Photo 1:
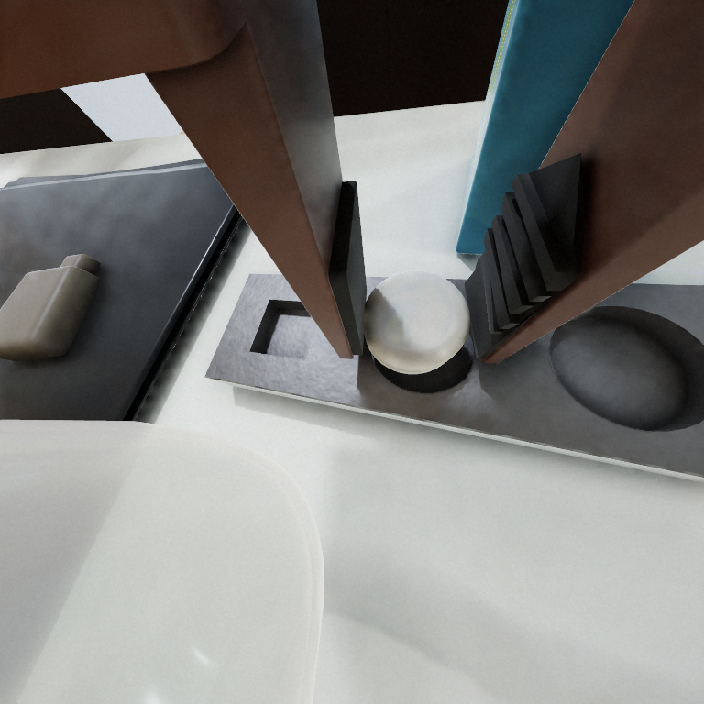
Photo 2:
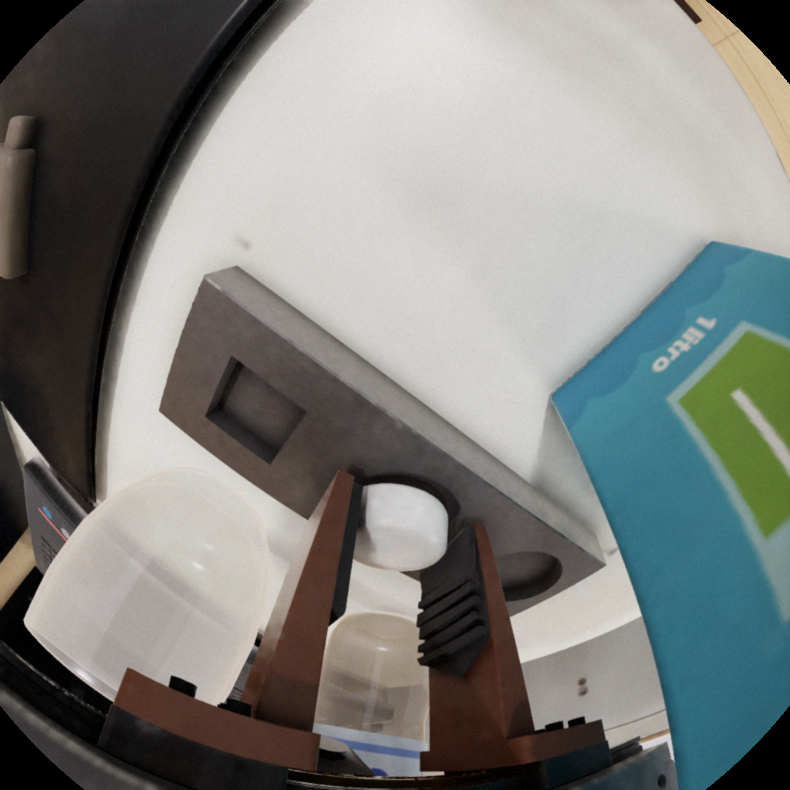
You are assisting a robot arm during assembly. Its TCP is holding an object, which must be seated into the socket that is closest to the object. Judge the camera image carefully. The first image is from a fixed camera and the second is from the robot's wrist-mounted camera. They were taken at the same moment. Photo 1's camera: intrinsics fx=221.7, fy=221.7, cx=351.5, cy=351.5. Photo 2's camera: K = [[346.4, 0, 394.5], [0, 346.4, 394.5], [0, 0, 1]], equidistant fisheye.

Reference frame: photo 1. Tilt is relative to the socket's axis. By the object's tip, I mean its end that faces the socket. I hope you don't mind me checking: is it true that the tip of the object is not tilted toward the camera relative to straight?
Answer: Yes
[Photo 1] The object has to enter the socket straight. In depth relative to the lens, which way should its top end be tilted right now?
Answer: Away from the lens
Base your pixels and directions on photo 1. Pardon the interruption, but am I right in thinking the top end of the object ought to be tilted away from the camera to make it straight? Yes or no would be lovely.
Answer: Yes
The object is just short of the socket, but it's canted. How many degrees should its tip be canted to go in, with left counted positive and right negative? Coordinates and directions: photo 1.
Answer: -6°
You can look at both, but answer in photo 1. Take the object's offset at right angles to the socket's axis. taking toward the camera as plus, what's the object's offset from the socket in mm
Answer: -2.5 mm
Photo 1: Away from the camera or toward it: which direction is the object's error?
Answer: Away from the camera.
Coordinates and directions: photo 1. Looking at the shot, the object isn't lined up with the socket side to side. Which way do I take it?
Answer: Right
